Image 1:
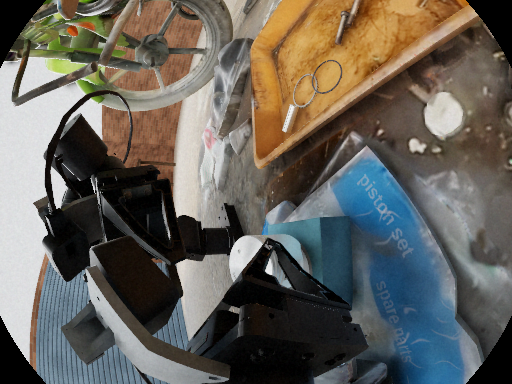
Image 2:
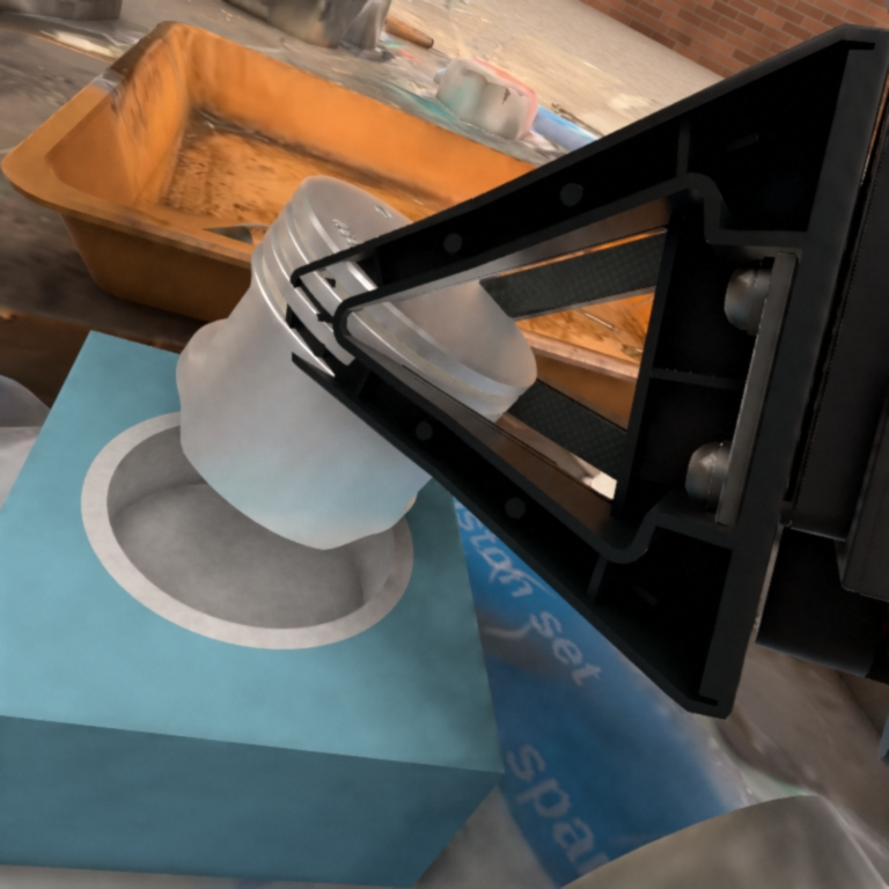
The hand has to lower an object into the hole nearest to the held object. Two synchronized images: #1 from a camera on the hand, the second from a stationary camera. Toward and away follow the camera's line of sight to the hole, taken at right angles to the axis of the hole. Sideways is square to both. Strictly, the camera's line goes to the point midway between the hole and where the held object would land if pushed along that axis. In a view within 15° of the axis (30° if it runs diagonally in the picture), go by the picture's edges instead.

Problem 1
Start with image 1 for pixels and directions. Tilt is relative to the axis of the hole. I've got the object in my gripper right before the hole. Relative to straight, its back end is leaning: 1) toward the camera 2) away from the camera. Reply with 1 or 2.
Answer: 1
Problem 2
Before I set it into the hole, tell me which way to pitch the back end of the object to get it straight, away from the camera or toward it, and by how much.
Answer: Away from the camera by 17°
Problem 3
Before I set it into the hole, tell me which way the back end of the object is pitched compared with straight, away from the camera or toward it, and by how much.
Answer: Toward the camera by 17°
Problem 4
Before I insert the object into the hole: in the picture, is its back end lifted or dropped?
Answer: Dropped
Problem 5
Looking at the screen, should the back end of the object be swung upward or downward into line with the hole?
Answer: upward
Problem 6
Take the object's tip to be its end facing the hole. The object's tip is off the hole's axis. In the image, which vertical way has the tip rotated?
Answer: Up
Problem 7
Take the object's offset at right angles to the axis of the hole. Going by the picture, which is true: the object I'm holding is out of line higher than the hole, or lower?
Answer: higher
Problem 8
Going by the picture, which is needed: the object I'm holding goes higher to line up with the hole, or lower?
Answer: lower
